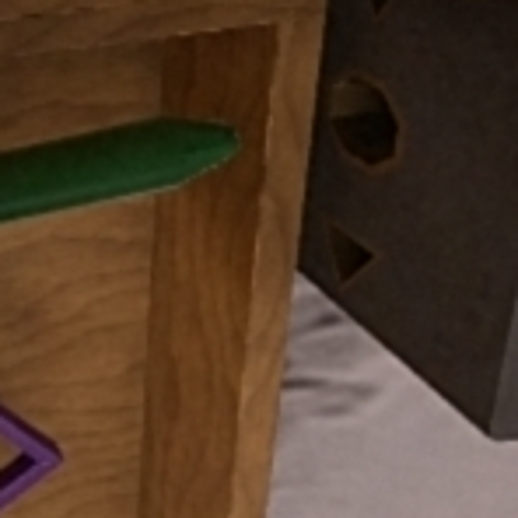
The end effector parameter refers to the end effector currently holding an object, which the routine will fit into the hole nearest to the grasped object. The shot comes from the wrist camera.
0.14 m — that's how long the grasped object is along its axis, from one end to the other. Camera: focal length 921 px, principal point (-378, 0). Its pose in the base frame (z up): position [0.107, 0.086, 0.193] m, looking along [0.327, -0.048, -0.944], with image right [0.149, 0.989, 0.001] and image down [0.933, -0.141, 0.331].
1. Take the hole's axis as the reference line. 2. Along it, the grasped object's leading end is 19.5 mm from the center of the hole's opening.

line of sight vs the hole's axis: 55.6°
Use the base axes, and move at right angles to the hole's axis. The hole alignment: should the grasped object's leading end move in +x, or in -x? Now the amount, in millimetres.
+x, 2.7 mm
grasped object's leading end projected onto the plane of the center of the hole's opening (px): (389, 116)
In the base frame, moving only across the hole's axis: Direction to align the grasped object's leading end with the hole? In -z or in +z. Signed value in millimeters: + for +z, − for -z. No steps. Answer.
-4.0
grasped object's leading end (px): (232, 137)
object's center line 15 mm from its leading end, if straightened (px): (112, 152)
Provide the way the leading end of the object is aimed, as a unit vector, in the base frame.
[-0.12, 0.99, 0.02]
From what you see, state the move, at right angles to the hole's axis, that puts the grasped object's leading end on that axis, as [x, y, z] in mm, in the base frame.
[2.7, 0.0, -4.0]
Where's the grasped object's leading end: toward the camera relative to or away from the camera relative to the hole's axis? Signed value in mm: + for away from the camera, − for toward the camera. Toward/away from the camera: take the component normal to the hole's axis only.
-4.8
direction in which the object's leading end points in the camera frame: [0.96, -0.24, -0.11]
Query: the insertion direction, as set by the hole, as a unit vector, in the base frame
[0.00, 1.00, 0.00]
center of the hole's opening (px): (362, 120)
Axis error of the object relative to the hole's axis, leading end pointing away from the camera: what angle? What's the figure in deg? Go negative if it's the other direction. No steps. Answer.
-4.6
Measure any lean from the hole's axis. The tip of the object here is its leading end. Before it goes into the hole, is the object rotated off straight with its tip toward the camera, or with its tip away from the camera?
It's rotated with its tip toward the camera.
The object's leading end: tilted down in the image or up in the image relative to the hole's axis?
up
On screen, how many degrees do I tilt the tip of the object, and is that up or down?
5.1°, down
